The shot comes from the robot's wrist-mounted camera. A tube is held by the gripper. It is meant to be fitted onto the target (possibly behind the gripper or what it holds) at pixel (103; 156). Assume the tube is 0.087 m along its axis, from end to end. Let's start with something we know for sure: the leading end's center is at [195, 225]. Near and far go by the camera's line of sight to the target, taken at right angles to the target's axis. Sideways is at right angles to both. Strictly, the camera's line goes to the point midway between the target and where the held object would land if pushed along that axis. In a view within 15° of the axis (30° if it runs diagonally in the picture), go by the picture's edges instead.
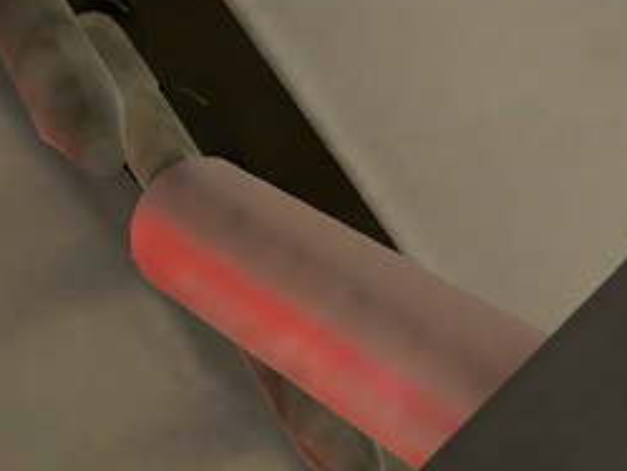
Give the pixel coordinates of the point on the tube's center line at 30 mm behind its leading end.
[388, 344]
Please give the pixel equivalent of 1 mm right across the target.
11.0
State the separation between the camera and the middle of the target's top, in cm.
16.9 cm
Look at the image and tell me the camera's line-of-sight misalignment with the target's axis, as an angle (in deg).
26 deg
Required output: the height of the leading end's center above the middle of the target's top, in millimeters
17.9 mm
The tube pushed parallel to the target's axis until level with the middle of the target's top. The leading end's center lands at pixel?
[146, 144]
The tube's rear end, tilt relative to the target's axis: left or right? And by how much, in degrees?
Right, 14 deg
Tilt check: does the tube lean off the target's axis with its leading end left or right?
Left
